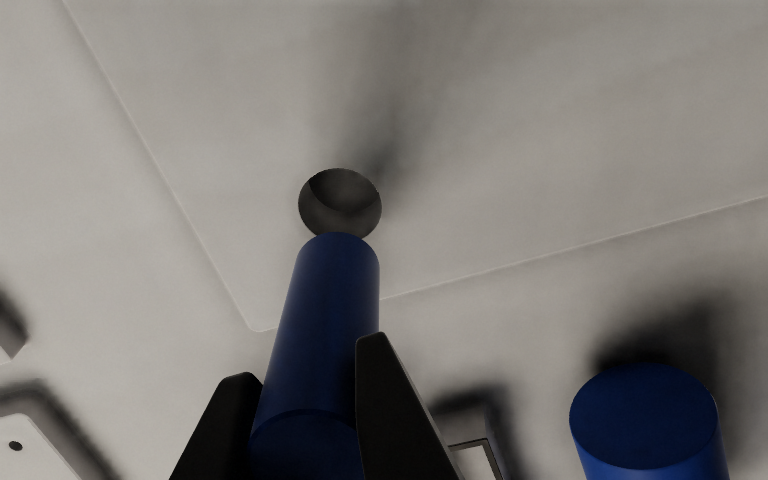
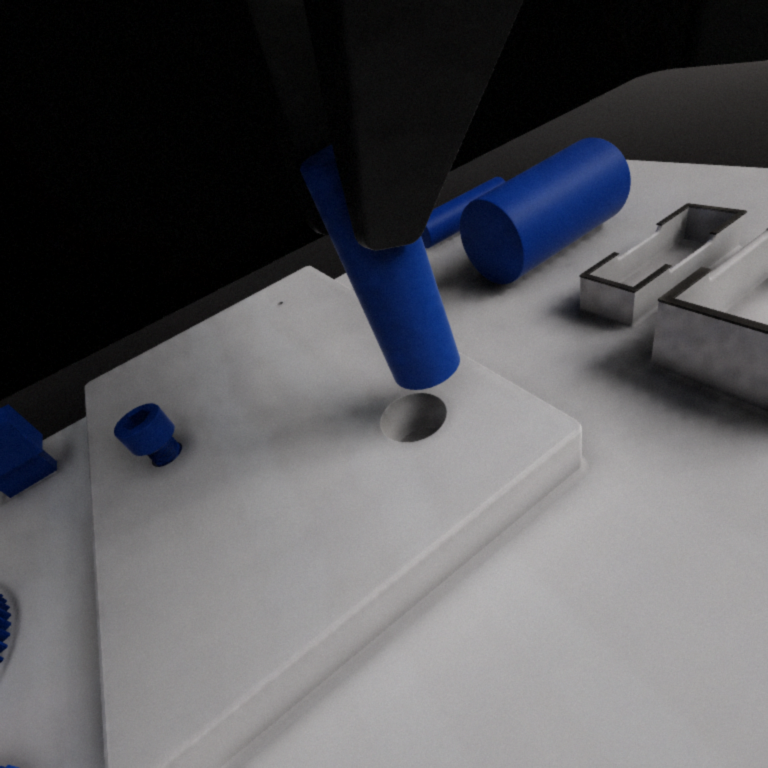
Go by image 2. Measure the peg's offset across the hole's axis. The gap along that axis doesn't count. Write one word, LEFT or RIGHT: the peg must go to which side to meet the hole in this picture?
LEFT
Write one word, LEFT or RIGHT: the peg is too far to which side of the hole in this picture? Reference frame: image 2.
RIGHT
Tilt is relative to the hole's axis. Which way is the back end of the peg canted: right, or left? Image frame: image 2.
It's canted left.
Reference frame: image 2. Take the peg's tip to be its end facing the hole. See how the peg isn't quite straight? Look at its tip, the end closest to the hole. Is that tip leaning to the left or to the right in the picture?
Right
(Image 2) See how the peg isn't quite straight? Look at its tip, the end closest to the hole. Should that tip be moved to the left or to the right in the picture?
Left
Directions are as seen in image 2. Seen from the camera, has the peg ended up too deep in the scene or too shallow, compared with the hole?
Too deep
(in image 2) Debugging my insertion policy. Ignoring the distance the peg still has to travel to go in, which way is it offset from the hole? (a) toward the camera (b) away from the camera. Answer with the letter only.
b
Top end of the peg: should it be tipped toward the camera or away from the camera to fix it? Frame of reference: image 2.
toward
